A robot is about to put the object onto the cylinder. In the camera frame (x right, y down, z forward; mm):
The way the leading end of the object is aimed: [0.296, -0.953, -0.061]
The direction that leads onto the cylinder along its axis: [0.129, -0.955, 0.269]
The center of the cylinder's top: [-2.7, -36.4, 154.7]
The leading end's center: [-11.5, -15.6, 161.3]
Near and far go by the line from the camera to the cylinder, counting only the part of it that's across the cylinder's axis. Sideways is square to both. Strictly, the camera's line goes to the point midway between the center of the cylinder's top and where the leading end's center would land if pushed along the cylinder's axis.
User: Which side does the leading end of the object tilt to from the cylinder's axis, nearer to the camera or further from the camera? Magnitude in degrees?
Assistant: 20° nearer

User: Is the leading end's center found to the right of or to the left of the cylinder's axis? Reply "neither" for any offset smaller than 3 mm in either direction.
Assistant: Left

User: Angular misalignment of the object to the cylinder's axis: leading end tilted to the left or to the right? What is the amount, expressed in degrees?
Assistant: 8° right

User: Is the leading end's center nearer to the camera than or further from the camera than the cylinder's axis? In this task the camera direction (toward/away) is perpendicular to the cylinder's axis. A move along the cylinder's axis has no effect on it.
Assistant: Further
